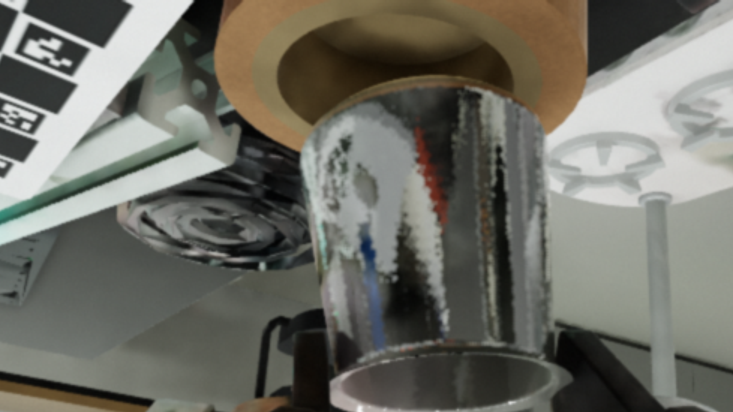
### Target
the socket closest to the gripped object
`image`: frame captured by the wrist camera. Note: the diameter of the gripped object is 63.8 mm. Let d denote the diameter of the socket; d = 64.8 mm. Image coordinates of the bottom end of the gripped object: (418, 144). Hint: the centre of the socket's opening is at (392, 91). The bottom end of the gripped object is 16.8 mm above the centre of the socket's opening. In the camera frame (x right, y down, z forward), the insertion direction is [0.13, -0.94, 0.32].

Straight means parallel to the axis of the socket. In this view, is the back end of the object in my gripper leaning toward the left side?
No
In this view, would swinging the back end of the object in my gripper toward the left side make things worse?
No
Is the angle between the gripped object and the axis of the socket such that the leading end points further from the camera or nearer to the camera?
Further
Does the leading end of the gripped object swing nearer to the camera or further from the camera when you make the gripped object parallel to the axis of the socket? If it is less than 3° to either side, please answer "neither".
Nearer
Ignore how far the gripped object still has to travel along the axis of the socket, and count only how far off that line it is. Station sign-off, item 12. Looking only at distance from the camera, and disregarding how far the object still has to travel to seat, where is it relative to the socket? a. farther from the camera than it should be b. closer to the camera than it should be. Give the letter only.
b
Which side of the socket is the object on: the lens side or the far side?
the lens side
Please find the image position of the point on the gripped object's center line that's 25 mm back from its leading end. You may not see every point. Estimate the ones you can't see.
(424, 226)
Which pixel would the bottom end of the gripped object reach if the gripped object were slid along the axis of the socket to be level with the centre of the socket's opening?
(422, 90)
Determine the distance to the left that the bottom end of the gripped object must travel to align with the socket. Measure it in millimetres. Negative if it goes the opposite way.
+8.4
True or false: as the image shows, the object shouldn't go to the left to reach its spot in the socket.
False
